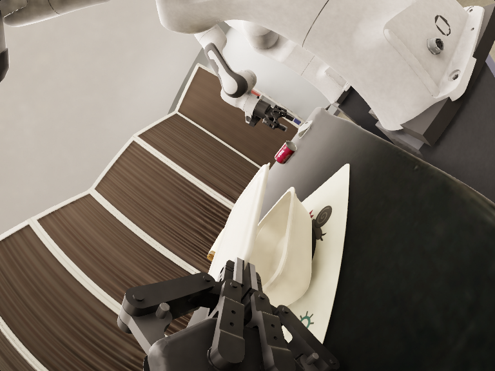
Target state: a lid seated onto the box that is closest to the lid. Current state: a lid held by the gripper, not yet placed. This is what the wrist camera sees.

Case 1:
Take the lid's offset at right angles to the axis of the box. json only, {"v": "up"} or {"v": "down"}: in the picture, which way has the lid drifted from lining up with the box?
{"v": "down"}
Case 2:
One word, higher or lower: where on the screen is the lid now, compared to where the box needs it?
lower
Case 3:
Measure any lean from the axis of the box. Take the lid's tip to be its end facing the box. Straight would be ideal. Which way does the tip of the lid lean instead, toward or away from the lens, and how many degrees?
Away from the lens, 5°
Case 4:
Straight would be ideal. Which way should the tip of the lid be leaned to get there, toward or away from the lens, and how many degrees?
Toward the lens, 5°
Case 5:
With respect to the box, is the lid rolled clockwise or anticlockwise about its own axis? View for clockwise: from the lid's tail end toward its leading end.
clockwise
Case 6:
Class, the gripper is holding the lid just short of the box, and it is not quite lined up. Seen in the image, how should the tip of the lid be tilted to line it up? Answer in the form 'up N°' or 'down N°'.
down 6°
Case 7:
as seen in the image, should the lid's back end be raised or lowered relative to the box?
it should be raised.
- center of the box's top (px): (261, 244)
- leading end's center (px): (238, 231)
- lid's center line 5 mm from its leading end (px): (235, 229)
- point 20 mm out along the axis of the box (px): (249, 236)
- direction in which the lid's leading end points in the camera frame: [0.86, 0.48, 0.15]
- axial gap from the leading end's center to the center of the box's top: 34.5 mm
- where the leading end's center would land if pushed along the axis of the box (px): (261, 245)
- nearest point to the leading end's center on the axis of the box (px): (239, 229)
